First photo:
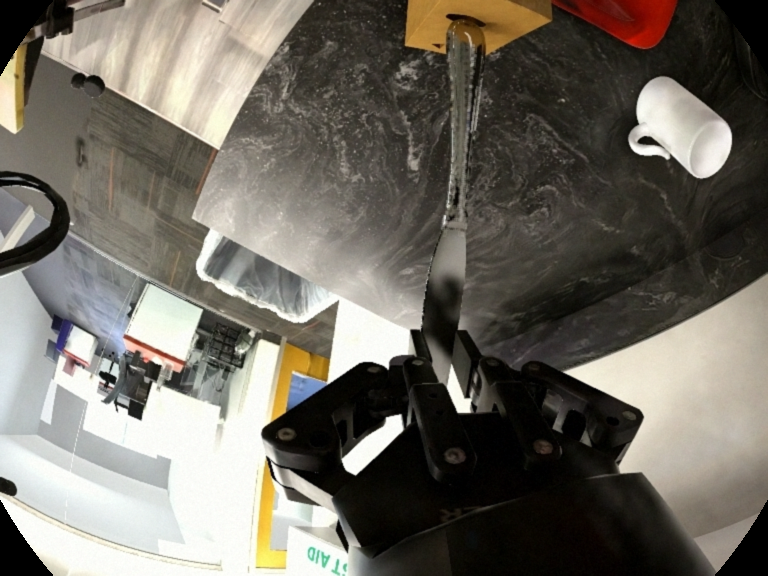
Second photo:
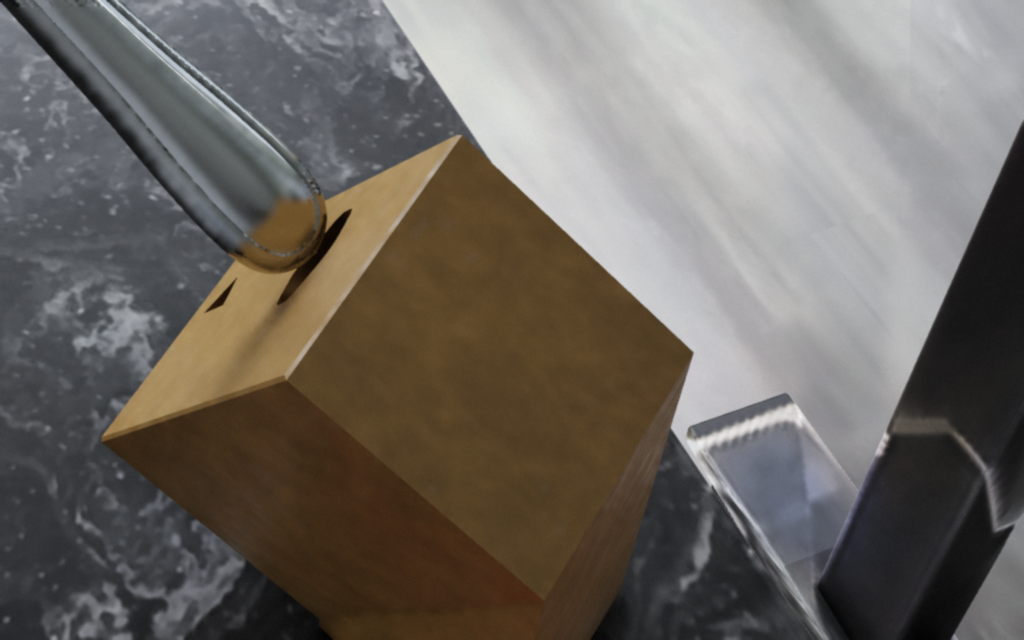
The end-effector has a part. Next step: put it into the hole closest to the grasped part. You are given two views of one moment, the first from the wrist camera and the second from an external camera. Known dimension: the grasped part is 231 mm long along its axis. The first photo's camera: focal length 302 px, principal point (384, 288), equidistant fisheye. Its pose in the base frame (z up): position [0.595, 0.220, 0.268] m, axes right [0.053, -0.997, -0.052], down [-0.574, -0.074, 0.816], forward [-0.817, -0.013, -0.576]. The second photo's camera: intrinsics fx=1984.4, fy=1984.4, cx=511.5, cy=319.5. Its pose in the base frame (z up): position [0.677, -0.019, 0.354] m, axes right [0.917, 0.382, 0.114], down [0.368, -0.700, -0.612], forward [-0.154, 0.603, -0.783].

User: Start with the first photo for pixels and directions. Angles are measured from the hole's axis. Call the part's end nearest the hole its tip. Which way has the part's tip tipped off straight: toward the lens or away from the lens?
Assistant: Away from the lens, by 5.0°.

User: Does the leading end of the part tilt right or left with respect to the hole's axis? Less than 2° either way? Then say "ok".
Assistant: ok
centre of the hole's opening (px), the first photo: (466, 20)
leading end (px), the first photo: (466, 21)
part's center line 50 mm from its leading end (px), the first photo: (464, 98)
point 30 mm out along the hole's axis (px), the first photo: (464, 66)
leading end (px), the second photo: (312, 254)
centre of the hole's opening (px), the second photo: (314, 256)
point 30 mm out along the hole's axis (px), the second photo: (185, 141)
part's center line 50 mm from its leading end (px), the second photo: (105, 49)
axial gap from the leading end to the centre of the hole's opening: 1 mm
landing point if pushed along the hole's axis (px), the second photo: (314, 256)
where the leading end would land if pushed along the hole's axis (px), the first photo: (466, 20)
